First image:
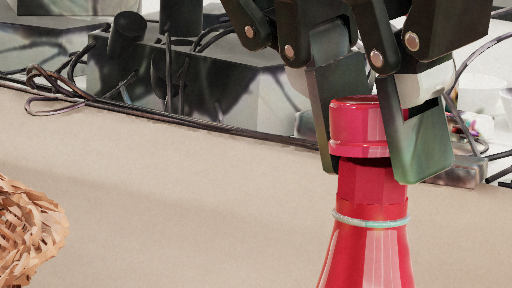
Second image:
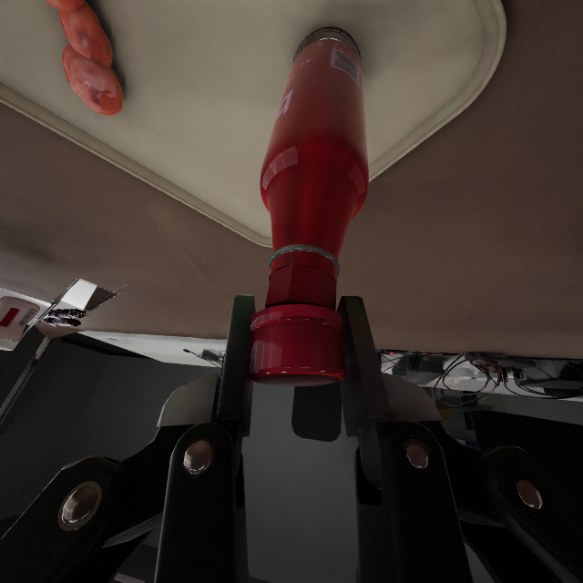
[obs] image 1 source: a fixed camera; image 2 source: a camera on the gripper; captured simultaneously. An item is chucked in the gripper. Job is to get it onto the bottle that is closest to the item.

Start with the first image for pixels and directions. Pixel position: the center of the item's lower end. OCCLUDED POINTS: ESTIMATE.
(373, 151)
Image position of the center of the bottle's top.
(374, 159)
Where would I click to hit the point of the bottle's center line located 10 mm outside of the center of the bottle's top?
(376, 130)
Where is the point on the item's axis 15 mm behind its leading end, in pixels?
(372, 106)
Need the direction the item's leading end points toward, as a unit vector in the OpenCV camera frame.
[0.03, 0.99, 0.13]
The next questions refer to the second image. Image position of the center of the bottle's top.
(298, 316)
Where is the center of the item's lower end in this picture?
(295, 323)
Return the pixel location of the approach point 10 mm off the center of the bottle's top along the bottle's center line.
(295, 345)
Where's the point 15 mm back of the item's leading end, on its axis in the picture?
(296, 372)
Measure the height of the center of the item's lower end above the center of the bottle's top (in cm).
0.33 cm
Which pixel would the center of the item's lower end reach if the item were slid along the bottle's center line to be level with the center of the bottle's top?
(297, 314)
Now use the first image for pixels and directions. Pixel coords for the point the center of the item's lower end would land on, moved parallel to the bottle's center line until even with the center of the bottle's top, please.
(372, 160)
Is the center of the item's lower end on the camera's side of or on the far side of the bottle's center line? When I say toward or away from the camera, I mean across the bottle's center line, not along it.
camera's side
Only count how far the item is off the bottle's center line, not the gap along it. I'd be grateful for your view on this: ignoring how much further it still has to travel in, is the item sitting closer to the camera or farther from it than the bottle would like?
closer
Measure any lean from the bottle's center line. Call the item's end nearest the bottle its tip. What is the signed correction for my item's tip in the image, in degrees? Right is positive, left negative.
-5°
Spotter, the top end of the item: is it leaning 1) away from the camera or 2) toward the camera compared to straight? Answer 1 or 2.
1
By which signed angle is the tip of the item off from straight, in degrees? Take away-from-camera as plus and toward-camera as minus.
-5°
